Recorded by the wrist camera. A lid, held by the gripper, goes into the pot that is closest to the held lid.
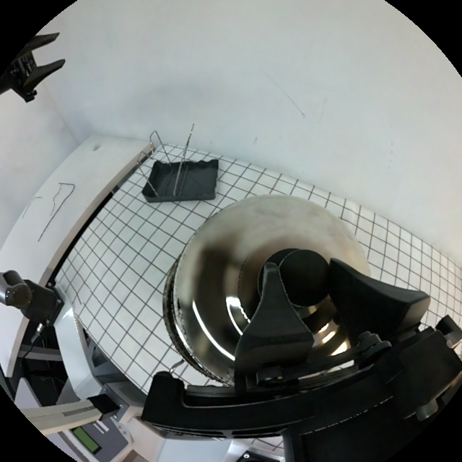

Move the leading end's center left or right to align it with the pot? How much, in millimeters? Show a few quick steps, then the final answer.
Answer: Leading end at [279, 291], pot at [249, 298]
Gap along the axis ≈ 48.0 mm
Pushed straight in, it lands at [273, 299]
Its miss has a component of 24.4 px right
Scale that way ≈ 0.81 px/mm
Offset = 24.4 / 0.81 = 30.1 mm
=> left, 30.1 mm
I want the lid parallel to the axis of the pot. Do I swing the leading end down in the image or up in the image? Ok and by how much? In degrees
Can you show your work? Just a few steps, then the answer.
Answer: Leading end at [279, 291]
50 mm back along its center line: [294, 284]
If it were straight, that would be at [290, 277]
The difference has a component of 7.8 px down in the image
At about 1.28 px/mm, that's 7.8 / 1.28 = 6.1 mm
Its rear end leans asin(6.1 / 50) = 7° that way, so its leading end points up in the image
=> down, 7°
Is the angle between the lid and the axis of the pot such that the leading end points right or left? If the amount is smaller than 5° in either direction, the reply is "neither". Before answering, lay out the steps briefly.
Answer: Leading end at [279, 291]
50 mm back along its center line: [294, 284]
If it were straight, that would be at [290, 277]
The difference has a component of 3.9 px right
At about 1.28 px/mm, that's 3.9 / 1.28 = 3.0 mm
Its rear end leans asin(3.0 / 50) = 3° that way, so its leading end points left
=> neither
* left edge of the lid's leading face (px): [171, 291]
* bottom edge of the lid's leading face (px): [280, 392]
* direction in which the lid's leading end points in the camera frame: [0.02, 0.39, 0.92]
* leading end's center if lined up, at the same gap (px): [249, 289]
